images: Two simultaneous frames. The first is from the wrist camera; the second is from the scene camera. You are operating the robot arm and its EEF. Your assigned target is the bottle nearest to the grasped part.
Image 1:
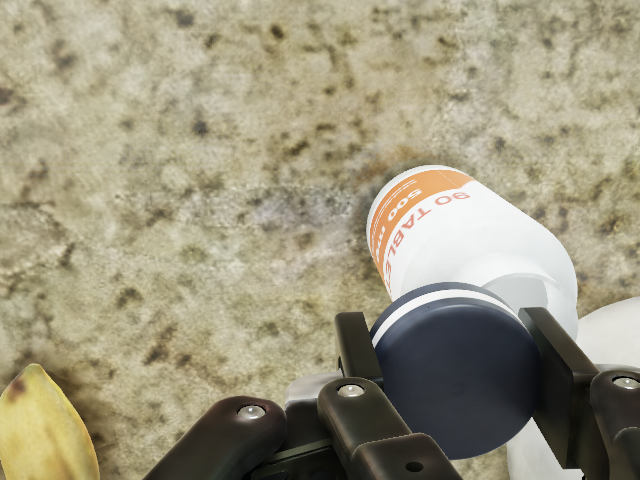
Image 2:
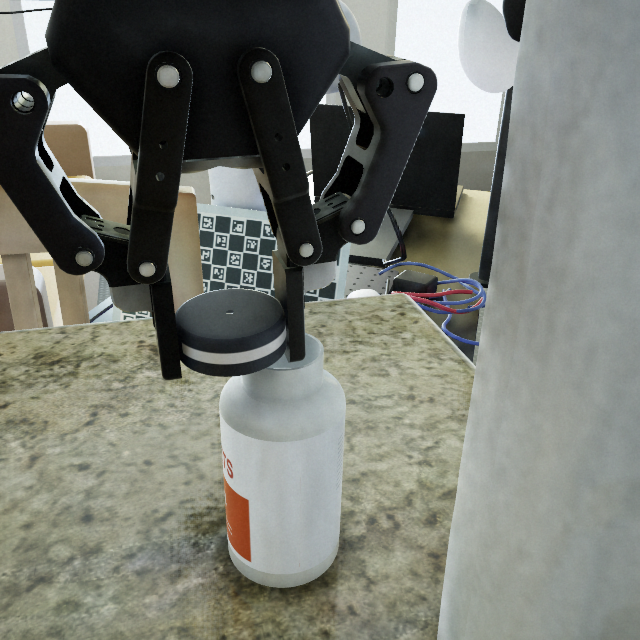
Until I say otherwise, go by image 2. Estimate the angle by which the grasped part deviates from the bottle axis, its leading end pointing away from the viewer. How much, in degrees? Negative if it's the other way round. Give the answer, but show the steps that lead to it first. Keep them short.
If it were straight, the grasped part would be seen about 61° from end-on
It's seen about 58° from end-on
Its back end leans 61 - 58 = 3° toward the viewer, so its leading end points away from the viewer
=> 3
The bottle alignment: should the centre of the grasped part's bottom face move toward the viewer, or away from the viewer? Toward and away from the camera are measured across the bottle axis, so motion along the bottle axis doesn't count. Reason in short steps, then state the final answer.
Image 2: leading end at (232, 346), bottle at (282, 348)
Image 1: leading end at (444, 357), bottle at (516, 332)
Let g be the gap along the axis, d the offset away from image 2's camera, and s the offset to the right in image 2
s ≈ -18.6 mm
In image 2 it looks 1.0 mm out along the axis: 0.87 g + 0.5 d + 0.02 s = 1.0
In image 1 it looks -5.7 mm out along the axis: 0.5 g - 0.56 d + 0.66 s = -5.7
Solving: g = 5.5 mm, d = -6.8 mm
=> Away
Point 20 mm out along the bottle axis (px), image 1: (546, 368)
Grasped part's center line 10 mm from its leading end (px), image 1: (453, 377)
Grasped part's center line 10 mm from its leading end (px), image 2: (230, 322)
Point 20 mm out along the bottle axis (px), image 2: (282, 301)
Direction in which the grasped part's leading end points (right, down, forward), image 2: [0.00, 0.87, 0.49]
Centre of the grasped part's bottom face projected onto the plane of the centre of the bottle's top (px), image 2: (233, 359)
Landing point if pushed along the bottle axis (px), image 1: (439, 347)
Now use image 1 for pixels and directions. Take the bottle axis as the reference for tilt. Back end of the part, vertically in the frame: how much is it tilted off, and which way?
2°, down
